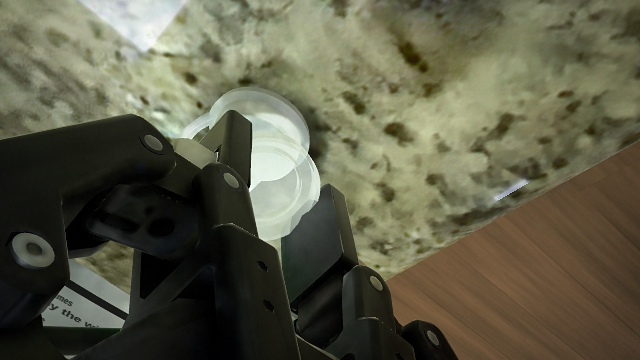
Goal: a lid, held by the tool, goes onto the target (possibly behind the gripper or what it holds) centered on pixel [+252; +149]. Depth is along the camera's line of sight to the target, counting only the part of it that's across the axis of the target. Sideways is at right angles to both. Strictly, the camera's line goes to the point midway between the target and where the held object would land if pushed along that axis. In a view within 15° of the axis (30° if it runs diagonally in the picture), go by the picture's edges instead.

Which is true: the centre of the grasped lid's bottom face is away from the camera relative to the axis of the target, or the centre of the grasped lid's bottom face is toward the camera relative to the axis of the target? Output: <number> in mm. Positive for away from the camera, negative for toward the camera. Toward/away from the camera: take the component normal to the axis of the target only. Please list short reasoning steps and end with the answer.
Leading end at (261, 180), target at (252, 149)
Gap along the axis ≈ 9.8 mm
Pushed straight on, it lands at (269, 159)
Its miss has a component of 3.3 px away from the camera
Scale that way ≈ 2.48 px/mm
Offset = 3.3 / 2.48 = 1.3 mm
Final answer: 1.3
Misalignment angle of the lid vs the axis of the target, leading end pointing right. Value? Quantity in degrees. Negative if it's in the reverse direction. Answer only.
-13
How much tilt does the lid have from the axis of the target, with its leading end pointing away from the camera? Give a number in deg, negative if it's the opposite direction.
24
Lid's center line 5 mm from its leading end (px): (263, 188)
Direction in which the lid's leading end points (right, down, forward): [-0.18, -0.41, 0.90]
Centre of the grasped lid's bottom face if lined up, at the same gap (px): (243, 170)
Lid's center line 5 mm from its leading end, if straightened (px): (256, 192)
